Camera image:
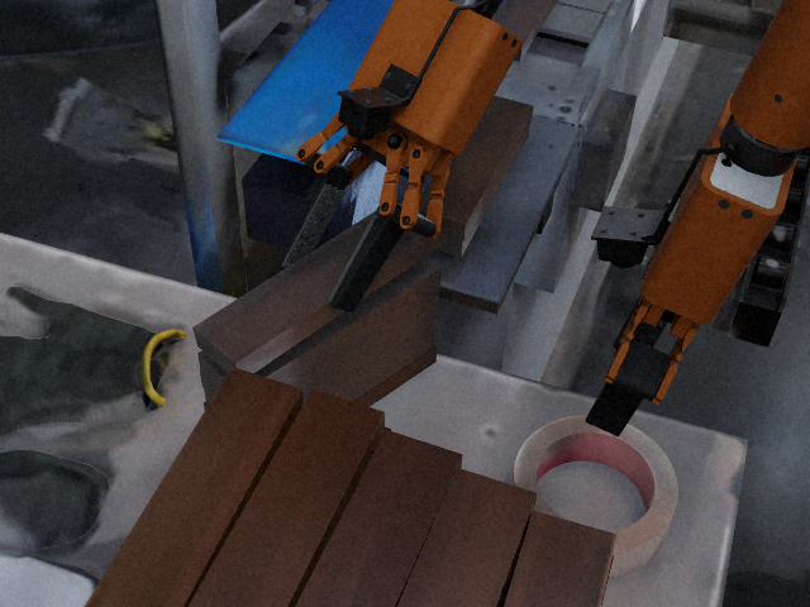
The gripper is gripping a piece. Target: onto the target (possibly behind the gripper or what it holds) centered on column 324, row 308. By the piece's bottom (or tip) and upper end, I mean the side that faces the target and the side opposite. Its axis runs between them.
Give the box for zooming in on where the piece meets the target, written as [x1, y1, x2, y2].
[120, 80, 600, 560]
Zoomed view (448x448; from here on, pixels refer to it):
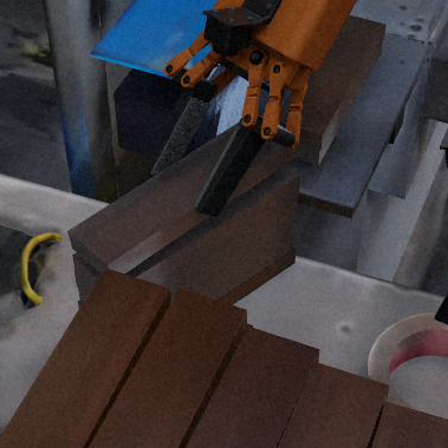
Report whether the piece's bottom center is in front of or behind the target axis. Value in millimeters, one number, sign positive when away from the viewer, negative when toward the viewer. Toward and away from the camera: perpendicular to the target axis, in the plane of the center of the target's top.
0
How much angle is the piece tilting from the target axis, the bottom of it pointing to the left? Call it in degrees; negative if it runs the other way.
-4.9
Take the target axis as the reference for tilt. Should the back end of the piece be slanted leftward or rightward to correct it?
It should be slanted rightward.
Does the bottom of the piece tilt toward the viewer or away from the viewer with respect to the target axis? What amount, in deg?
1.9° toward
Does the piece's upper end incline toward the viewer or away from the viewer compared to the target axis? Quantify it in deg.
1.9° away
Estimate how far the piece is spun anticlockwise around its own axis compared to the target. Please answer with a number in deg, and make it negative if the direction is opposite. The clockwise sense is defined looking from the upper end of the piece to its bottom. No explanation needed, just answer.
1.2
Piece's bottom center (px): [190, 199]
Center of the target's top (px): [191, 213]
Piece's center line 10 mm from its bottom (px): [188, 189]
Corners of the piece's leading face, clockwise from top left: [72, 248], [258, 127], [300, 154], [111, 282]
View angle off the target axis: 43.9°
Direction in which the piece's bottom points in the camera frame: [0.06, 0.71, 0.70]
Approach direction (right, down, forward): [-0.03, 0.70, 0.72]
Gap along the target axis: 14 mm
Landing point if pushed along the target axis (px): [191, 213]
